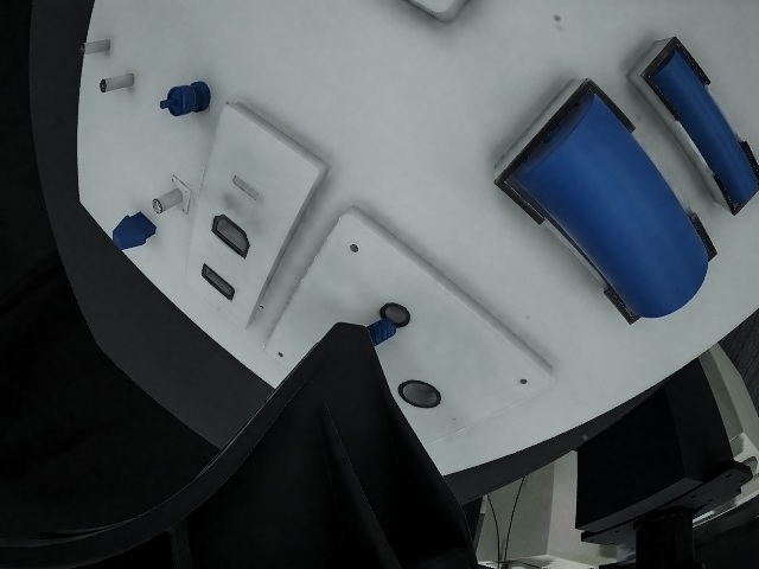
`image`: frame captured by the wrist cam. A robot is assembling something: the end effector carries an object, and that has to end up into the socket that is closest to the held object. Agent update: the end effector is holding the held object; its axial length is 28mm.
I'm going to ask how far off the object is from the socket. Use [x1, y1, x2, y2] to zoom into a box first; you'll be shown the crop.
[330, 260, 450, 380]
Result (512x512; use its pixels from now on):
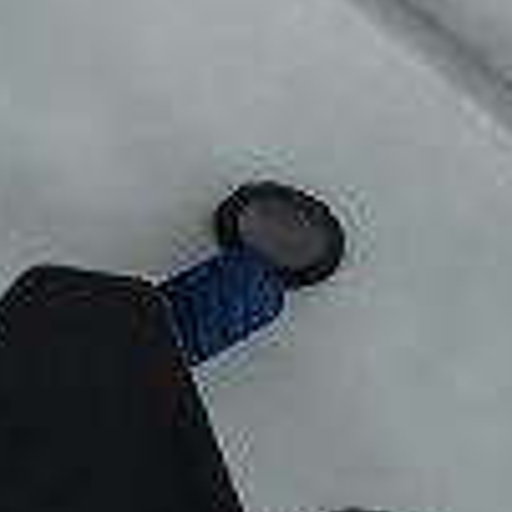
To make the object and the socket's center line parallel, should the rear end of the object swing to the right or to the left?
right
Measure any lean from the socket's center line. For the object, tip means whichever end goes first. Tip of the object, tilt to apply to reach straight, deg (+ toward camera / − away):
9°
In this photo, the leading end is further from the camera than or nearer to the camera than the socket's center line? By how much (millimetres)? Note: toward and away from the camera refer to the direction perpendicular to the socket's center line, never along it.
4 mm further
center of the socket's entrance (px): (278, 237)
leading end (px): (249, 286)
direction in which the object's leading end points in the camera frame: [0.62, -0.20, 0.76]
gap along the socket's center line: 3 mm
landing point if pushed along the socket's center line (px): (260, 265)
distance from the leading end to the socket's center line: 4 mm
